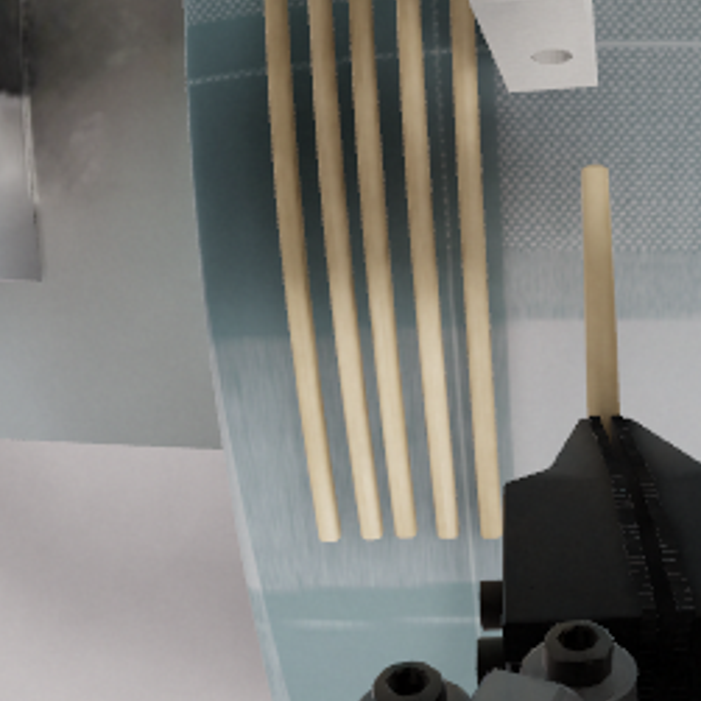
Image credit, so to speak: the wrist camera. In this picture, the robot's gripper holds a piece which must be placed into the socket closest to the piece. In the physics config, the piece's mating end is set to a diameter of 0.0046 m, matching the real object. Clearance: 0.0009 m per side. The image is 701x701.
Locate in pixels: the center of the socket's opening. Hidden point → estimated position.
[552, 56]
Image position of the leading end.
[594, 166]
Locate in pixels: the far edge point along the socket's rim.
[552, 64]
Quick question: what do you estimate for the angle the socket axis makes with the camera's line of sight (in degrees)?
66.9 degrees
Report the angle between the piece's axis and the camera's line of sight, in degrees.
75.8 degrees
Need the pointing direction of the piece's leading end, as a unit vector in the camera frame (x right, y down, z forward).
[-0.03, -1.00, -0.04]
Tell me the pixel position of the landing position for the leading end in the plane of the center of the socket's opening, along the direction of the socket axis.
[588, 55]
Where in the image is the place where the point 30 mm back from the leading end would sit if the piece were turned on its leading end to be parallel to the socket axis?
[603, 359]
